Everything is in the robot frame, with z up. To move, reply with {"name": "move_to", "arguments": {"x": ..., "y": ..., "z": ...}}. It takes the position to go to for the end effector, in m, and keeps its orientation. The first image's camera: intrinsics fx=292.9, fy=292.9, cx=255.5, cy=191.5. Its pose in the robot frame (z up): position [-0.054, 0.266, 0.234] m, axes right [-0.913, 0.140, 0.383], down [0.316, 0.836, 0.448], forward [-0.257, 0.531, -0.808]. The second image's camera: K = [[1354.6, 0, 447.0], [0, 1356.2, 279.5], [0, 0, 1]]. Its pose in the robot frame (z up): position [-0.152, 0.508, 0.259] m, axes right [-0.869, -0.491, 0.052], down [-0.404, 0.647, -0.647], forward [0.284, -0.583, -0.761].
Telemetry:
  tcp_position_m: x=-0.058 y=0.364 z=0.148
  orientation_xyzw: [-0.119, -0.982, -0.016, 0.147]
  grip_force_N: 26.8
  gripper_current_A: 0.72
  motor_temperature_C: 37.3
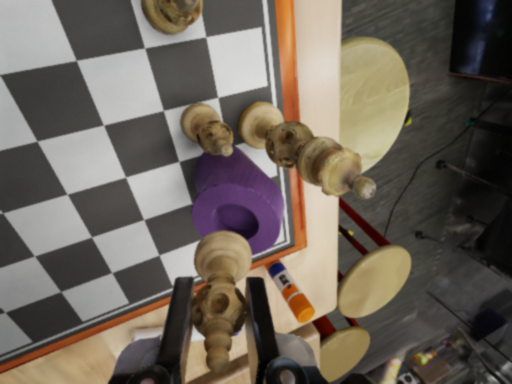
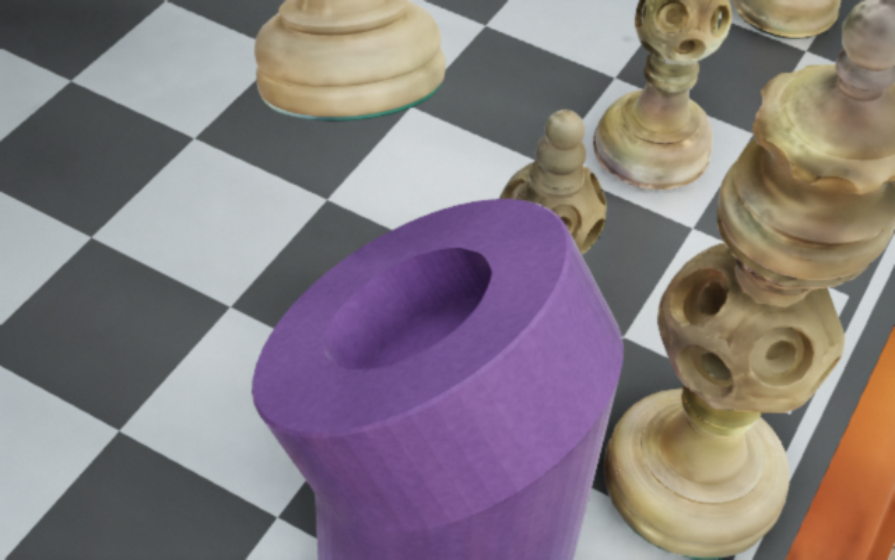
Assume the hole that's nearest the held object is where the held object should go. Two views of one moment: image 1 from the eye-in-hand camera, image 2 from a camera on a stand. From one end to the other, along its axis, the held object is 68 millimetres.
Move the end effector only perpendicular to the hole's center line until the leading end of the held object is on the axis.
{"name": "move_to", "arguments": {"x": -0.053, "y": 0.374, "z": 0.145}}
